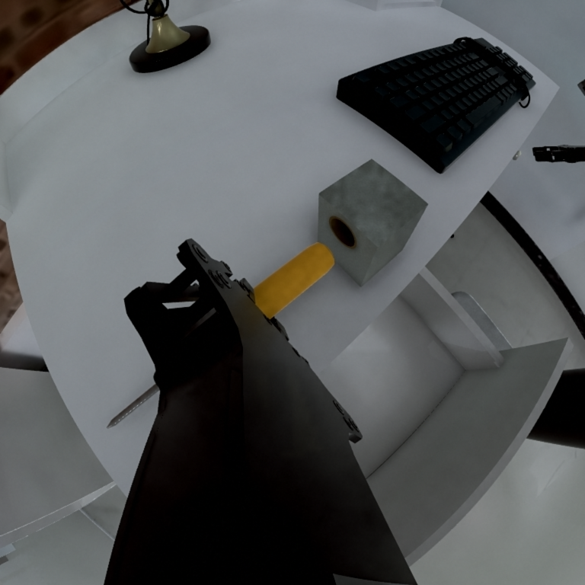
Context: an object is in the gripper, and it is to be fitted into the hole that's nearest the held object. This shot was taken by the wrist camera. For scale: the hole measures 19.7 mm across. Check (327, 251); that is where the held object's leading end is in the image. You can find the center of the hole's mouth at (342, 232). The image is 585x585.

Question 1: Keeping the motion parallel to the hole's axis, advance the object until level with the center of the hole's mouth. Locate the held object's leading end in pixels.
(345, 237)
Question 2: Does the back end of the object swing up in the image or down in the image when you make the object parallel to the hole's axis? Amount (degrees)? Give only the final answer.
Down, 0.3 deg
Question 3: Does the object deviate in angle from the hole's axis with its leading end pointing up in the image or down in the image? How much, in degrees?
Down, 0.3 deg
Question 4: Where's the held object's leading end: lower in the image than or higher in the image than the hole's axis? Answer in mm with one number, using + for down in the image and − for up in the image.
3
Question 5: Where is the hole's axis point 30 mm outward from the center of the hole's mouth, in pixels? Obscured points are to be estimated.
(303, 262)
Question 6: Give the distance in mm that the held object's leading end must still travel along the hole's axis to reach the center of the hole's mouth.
15 mm
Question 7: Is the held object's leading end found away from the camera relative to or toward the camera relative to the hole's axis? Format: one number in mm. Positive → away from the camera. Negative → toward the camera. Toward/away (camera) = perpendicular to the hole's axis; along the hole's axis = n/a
0
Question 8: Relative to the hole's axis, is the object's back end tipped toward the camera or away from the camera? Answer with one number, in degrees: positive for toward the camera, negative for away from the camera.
-0.8
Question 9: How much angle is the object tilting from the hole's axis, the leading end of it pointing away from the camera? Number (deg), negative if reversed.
-0.8
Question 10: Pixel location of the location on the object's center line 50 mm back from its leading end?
(257, 306)
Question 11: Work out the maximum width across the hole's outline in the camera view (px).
34 px
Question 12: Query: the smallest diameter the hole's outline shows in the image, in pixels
14 px
